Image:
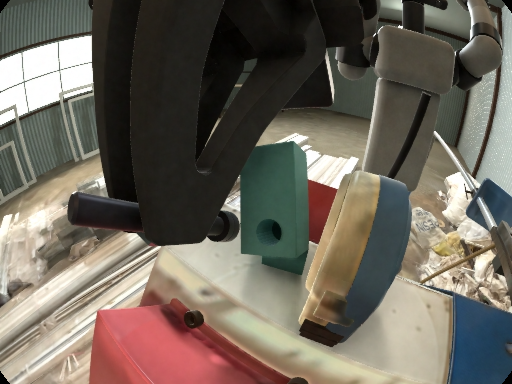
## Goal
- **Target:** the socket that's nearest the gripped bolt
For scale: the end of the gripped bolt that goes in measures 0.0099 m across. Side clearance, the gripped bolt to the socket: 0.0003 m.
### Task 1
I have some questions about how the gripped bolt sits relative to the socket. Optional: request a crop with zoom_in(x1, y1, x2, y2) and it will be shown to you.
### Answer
zoom_in(210, 180, 310, 280)
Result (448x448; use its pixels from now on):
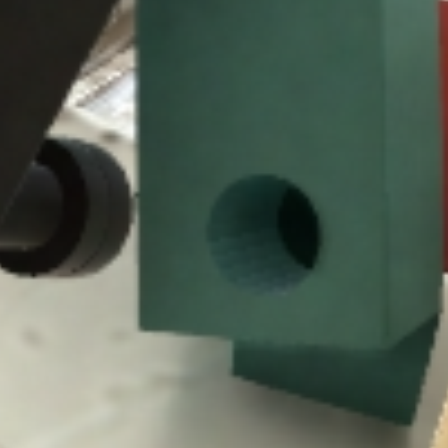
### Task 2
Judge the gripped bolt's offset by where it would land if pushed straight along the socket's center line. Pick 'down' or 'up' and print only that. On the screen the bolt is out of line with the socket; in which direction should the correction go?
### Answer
down
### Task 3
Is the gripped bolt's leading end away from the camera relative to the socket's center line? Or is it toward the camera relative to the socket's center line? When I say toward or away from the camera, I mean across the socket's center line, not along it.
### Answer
Away
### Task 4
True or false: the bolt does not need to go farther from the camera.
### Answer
True
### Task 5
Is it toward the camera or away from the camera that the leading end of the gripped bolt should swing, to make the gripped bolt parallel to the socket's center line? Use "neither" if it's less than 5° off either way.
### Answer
neither
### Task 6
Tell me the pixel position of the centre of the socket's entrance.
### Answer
[262, 235]
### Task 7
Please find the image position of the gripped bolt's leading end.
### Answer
[76, 209]
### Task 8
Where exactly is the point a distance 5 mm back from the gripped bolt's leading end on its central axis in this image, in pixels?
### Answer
[36, 205]
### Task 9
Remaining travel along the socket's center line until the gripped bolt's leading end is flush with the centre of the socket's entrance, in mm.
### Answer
18.6 mm
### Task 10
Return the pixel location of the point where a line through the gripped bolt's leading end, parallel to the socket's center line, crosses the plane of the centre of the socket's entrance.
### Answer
[195, 197]
